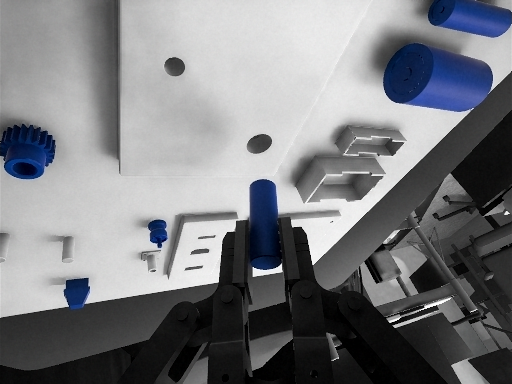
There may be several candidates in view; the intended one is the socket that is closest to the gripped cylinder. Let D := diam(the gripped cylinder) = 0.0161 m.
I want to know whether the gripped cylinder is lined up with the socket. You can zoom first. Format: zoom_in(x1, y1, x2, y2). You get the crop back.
zoom_in(160, 80, 380, 300)
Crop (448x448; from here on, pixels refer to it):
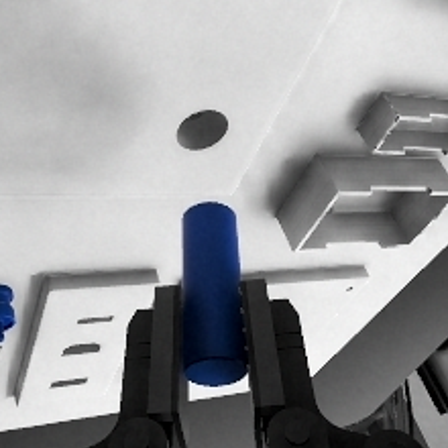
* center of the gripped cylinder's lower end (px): (209, 218)
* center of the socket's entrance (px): (202, 131)
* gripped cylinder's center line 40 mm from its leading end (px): (214, 339)
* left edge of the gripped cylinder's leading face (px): (183, 223)
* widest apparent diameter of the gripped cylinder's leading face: 55 px
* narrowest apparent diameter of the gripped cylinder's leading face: 35 px
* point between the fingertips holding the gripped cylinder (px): (213, 324)
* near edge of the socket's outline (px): (195, 113)
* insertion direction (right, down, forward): [-0.29, -0.78, 0.55]
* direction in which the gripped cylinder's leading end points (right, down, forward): [-0.02, -0.78, 0.63]
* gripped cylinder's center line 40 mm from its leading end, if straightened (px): (255, 338)
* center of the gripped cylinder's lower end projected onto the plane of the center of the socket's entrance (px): (182, 150)

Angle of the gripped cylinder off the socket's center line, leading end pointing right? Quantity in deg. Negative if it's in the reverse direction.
14.0

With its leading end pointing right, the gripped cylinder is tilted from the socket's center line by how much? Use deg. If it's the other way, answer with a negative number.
14.0

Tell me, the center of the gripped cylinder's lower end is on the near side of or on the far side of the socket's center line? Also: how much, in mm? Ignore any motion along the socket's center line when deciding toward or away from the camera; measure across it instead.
far side, 5 mm

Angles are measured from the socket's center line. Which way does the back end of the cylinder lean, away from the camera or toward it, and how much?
Toward the camera, 7.6 degrees.
